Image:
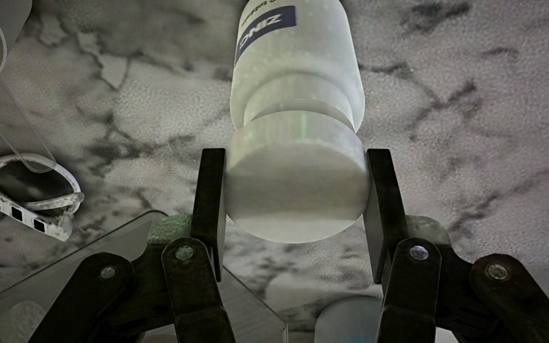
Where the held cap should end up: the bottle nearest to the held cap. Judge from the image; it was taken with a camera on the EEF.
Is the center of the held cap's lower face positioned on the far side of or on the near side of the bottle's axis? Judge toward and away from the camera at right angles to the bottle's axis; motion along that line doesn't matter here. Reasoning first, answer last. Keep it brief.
Leading end at (294, 167), bottle at (299, 146)
Gap along the axis ≈ 18.5 mm
Pushed straight on, it lands at (292, 133)
Its miss has a component of 13.4 px to the near side
Scale that way ≈ 2.28 px/mm
Offset = 13.4 / 2.28 = 5.9 mm
So: near side

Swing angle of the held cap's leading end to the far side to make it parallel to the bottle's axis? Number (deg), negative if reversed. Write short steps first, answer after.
If it were straight, the held cap would be seen about 39° from end-on
It's seen about 43° from end-on
Its rear end leans 43 - 39 = 4° to the far side, so its leading end points to the near side
So: 4
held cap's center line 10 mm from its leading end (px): (295, 189)
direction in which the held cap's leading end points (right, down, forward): [-0.01, -0.69, 0.72]
